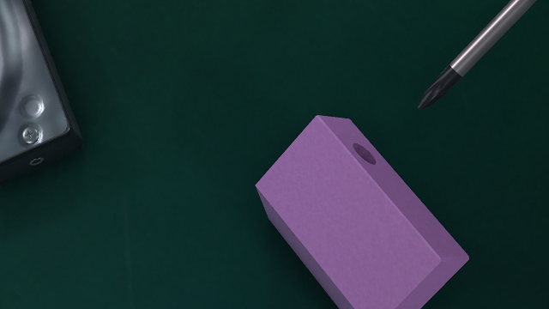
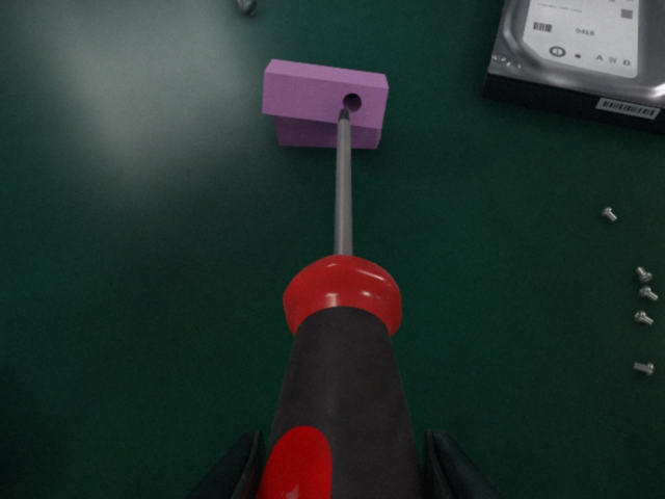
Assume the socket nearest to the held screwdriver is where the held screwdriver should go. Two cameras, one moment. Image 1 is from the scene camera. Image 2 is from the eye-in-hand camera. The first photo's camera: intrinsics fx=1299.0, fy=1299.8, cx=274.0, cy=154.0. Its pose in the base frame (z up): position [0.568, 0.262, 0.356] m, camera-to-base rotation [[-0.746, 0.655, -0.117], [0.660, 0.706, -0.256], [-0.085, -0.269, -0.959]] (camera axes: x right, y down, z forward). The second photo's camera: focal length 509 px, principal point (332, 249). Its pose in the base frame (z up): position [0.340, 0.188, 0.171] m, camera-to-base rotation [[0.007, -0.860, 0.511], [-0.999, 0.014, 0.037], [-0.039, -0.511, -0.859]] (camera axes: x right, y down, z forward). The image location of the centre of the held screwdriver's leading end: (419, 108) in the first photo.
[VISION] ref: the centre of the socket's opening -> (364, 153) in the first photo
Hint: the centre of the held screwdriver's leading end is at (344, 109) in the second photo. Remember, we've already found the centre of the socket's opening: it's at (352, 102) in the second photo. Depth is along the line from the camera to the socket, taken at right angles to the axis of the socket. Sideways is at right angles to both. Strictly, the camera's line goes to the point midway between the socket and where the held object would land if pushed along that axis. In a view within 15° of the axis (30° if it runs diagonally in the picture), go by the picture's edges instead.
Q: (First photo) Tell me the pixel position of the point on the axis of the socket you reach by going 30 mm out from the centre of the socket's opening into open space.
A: (436, 74)

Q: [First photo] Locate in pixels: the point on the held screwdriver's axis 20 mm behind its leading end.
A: (472, 54)

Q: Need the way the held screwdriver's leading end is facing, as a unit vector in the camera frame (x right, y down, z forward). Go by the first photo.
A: [-0.67, 0.70, 0.24]

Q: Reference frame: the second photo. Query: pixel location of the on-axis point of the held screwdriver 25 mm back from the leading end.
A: (343, 137)

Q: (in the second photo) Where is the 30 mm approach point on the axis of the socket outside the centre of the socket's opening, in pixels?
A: (352, 123)

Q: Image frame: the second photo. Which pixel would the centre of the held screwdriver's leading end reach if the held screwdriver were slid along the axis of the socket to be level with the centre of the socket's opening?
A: (344, 96)

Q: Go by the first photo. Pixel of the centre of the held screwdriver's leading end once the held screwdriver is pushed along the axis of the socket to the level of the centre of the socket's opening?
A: (369, 163)

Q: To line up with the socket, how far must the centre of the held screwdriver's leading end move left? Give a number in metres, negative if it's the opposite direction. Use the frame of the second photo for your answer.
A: -0.0035

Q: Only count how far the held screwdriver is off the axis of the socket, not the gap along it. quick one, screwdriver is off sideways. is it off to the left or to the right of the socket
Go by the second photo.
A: to the left

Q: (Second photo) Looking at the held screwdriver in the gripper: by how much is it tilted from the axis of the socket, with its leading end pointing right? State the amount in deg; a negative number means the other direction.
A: 0

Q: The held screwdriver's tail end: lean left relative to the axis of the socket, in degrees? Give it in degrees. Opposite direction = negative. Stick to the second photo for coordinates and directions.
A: 0

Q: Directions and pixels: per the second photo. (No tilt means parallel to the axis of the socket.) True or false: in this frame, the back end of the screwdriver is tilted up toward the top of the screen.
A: False

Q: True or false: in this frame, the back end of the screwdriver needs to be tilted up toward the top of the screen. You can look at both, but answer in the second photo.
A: True

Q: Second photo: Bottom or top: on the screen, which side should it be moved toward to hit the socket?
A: bottom
